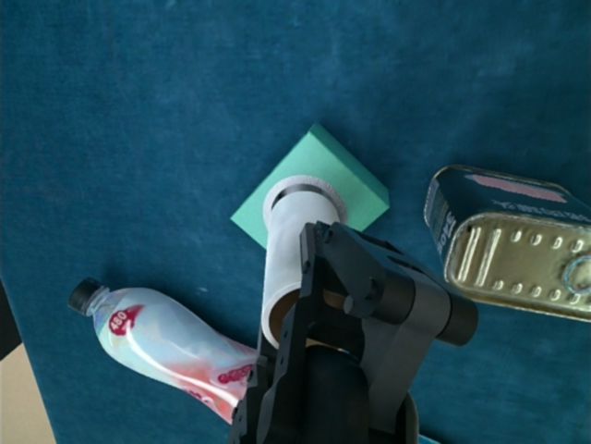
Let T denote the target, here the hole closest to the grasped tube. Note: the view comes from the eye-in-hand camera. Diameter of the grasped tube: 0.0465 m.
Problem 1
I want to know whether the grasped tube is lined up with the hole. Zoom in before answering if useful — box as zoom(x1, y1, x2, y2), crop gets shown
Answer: zoom(230, 170, 350, 290)
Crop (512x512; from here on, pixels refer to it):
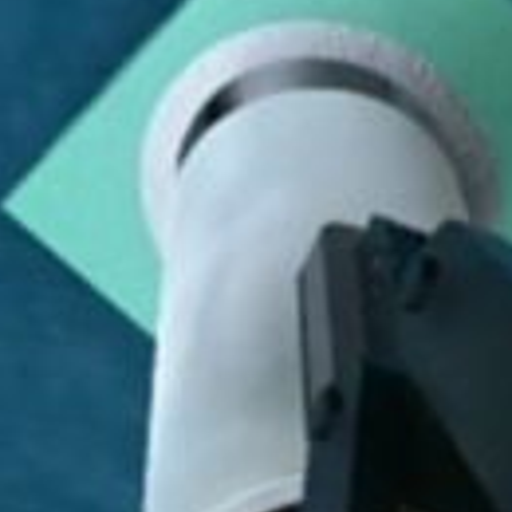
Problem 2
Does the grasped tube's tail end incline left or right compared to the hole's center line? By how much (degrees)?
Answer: Right, 12°
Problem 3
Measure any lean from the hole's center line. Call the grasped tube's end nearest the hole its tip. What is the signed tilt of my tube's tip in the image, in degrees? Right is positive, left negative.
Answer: -12°
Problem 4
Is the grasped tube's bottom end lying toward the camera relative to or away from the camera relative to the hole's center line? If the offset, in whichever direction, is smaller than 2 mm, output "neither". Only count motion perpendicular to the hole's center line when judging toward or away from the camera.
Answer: Toward
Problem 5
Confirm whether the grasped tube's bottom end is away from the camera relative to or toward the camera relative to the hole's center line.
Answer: Toward
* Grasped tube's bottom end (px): (316, 226)
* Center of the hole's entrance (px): (317, 196)
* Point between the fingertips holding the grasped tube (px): (305, 466)
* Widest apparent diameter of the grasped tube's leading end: 296 px
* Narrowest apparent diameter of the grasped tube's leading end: 262 px
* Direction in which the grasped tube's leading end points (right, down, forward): [-0.02, -0.45, 0.89]
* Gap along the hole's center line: 17.3 mm
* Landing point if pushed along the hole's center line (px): (332, 183)
